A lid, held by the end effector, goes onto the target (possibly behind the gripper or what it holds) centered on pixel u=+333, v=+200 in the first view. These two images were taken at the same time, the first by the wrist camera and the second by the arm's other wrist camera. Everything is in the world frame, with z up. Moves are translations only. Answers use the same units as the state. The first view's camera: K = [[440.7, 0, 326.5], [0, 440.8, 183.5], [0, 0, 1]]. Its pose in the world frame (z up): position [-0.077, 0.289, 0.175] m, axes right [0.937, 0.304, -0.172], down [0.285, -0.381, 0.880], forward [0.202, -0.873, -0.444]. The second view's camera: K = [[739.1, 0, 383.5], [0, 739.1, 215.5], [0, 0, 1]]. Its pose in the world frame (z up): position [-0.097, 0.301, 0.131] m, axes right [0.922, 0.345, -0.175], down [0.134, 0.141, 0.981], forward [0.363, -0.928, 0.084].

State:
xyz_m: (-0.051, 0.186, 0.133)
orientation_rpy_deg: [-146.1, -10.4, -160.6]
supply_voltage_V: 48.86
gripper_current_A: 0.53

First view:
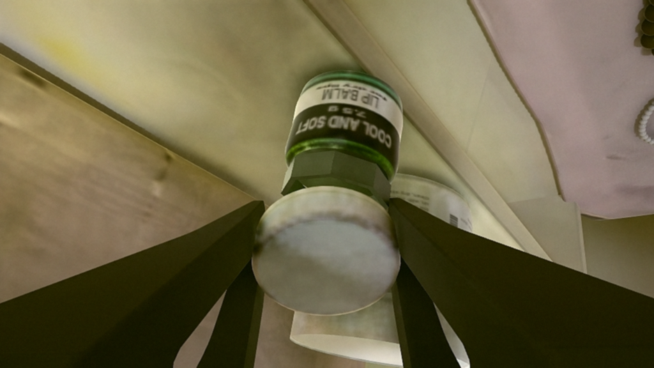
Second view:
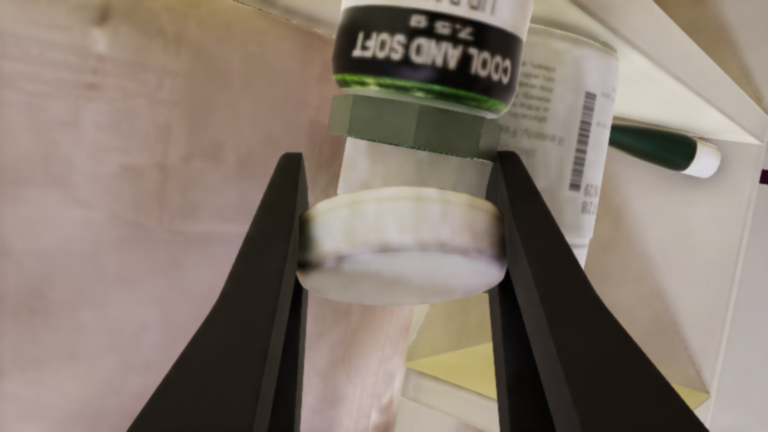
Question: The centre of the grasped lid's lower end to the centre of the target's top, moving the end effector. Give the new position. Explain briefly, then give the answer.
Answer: Now at (-0.051, 0.186, 0.133)
Move by (0.001, -0.004, -0.012)
x: -0.051 + 0.001 = -0.050
y: 0.186 - 0.004 = 0.182
z: 0.133 - 0.012 = 0.121
Final answer: (-0.050, 0.182, 0.121)
